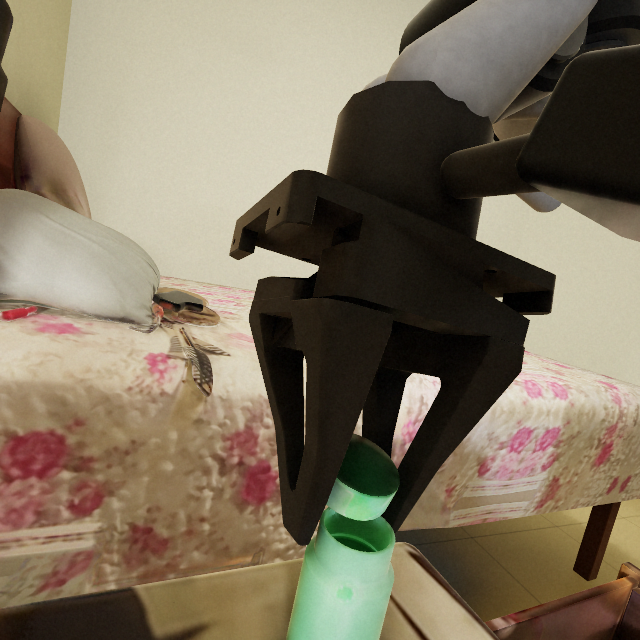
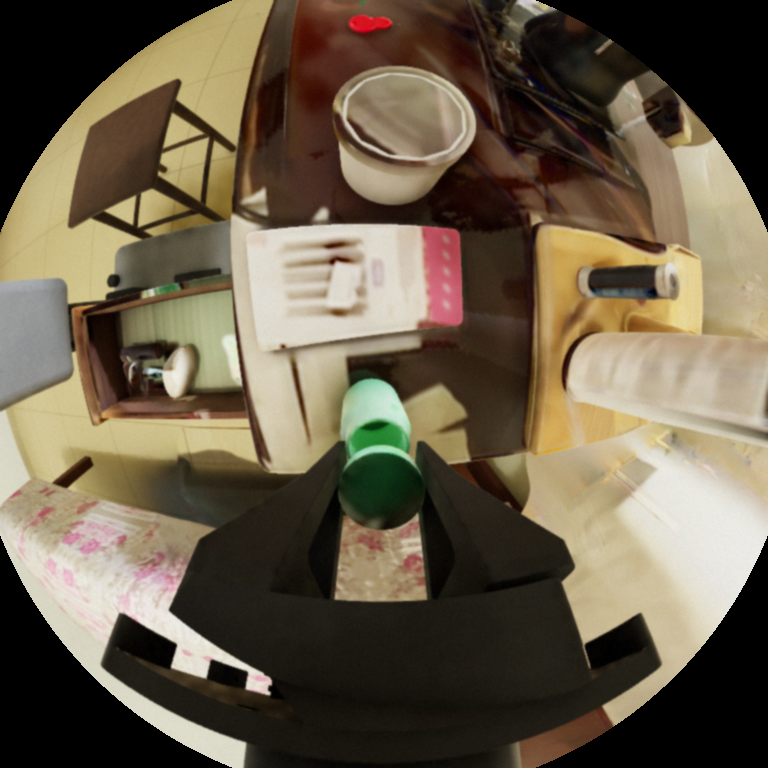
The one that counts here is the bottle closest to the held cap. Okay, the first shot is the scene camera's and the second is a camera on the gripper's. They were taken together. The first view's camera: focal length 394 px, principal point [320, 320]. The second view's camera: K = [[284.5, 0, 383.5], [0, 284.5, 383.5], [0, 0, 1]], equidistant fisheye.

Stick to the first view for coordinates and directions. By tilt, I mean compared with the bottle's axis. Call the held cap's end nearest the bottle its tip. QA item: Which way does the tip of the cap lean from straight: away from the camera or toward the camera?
The tip leans 10° away from the camera.
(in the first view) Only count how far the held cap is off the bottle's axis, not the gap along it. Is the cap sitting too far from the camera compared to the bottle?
Yes
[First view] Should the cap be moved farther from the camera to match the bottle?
No
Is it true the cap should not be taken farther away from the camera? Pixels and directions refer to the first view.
Yes
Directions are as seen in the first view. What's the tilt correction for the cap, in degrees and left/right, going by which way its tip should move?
13° right
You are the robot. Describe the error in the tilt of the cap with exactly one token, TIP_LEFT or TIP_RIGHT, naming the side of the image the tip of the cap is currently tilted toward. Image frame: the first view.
TIP_LEFT
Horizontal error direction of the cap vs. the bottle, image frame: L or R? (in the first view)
L
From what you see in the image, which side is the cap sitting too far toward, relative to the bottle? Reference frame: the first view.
The left
